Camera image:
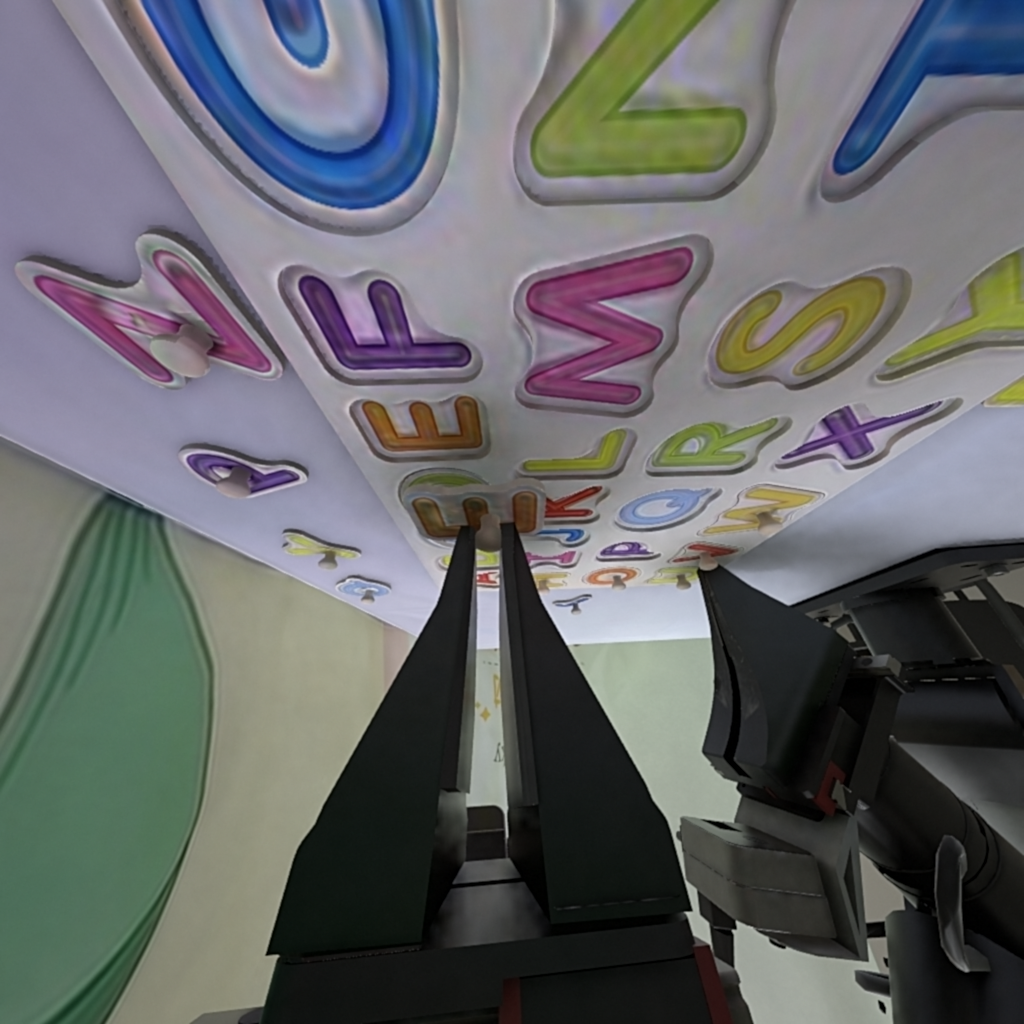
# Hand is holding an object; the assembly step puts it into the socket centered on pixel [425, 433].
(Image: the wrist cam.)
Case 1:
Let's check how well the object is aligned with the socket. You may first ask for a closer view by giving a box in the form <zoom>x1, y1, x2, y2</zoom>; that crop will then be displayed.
<zoom>260, 290, 680, 710</zoom>
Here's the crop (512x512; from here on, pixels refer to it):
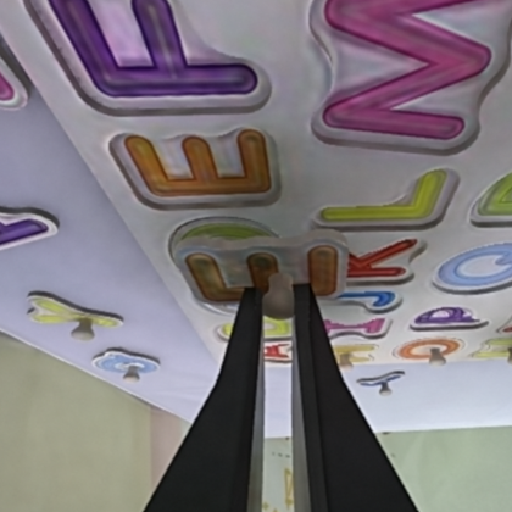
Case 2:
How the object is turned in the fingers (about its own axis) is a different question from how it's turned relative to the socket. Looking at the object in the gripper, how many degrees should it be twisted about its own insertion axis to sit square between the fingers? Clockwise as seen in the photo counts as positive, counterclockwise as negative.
7°
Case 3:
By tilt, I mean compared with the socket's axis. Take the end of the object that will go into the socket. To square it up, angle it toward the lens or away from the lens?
Toward the lens
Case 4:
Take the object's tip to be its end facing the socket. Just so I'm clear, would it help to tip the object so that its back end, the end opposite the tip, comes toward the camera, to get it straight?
No
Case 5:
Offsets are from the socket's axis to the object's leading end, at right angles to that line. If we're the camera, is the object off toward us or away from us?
away from us
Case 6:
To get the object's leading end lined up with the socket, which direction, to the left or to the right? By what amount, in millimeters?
Left, 20 mm
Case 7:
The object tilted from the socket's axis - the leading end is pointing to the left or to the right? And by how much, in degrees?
0 deg
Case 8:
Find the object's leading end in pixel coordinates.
(265, 266)
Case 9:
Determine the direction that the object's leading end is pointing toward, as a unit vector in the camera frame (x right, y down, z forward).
[-0.04, -0.83, 0.55]
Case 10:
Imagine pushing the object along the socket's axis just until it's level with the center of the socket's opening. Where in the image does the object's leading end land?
(267, 192)
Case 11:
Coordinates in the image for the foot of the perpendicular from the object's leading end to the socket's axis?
(191, 251)
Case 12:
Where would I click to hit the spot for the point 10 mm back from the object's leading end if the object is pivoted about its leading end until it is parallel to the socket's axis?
(265, 299)
